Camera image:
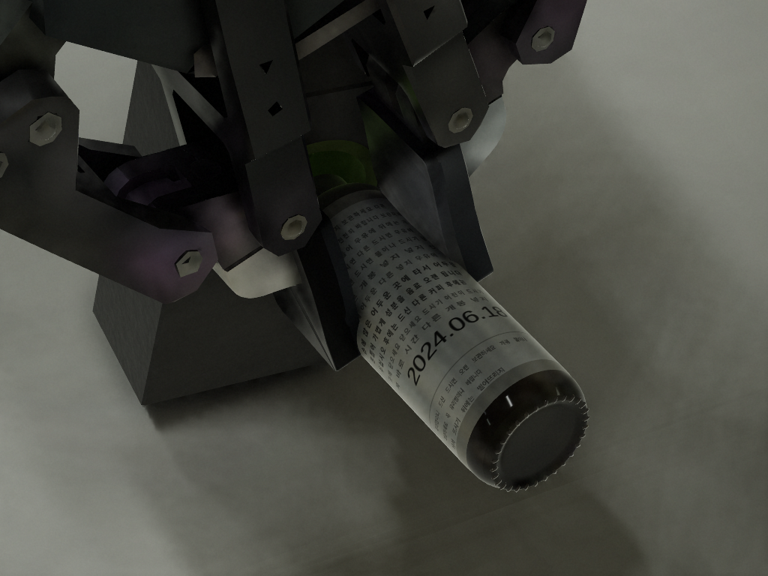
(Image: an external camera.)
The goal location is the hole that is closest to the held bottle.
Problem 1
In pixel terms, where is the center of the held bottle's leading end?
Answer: x=312, y=209
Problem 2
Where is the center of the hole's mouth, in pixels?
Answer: x=305, y=199
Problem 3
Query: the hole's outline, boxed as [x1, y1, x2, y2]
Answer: [244, 150, 365, 247]
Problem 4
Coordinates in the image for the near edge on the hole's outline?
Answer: x=284, y=165
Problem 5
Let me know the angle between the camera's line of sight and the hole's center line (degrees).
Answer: 54 degrees
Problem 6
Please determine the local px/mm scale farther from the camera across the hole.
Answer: 3.1
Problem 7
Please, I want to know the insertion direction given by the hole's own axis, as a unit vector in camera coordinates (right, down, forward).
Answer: [-0.44, -0.72, 0.55]
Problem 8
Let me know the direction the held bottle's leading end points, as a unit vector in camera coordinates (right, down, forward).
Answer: [-0.56, -0.57, 0.60]
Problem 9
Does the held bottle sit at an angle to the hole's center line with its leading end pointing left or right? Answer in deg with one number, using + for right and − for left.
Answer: -10
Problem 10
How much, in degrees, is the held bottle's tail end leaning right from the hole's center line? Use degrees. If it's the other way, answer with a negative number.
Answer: 10
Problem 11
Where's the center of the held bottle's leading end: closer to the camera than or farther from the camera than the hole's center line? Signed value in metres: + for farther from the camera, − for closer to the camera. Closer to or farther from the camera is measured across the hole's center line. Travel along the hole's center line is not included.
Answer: -0.0015
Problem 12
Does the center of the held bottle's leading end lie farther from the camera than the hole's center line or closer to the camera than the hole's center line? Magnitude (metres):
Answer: Closer, 0.0015 m
